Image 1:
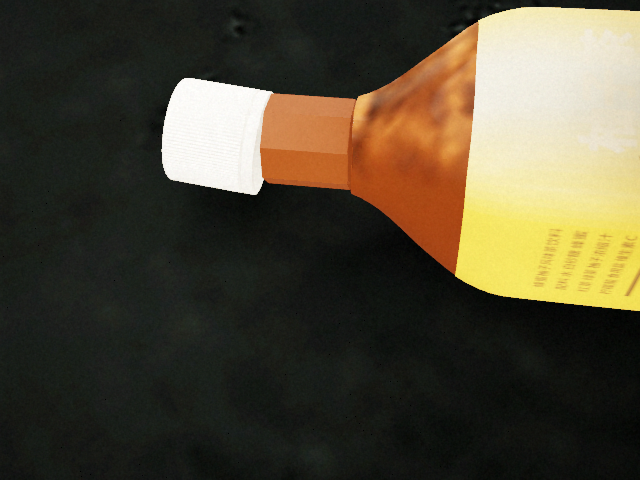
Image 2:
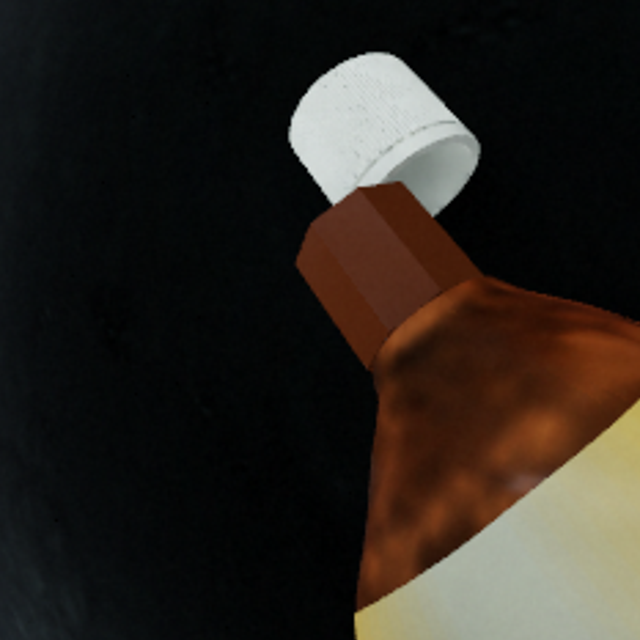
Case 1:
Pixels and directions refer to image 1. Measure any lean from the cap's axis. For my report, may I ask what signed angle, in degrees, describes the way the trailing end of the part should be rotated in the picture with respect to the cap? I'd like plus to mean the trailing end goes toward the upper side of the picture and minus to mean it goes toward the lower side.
-5°
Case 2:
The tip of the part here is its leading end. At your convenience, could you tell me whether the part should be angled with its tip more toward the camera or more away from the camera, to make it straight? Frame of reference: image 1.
Toward
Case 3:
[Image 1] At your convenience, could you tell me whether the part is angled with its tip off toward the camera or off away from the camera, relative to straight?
Away
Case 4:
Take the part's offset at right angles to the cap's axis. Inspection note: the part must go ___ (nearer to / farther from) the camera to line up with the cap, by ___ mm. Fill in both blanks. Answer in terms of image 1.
Farther from, 18 mm
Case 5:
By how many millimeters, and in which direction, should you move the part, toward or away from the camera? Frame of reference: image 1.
18 mm away from the camera
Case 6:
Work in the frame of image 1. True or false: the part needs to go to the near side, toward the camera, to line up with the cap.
False
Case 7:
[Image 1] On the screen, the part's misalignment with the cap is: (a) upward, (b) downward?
(a) upward
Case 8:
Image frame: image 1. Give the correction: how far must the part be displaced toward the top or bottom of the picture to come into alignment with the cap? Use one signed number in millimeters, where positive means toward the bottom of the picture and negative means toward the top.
+2 mm
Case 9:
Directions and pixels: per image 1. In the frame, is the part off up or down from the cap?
up
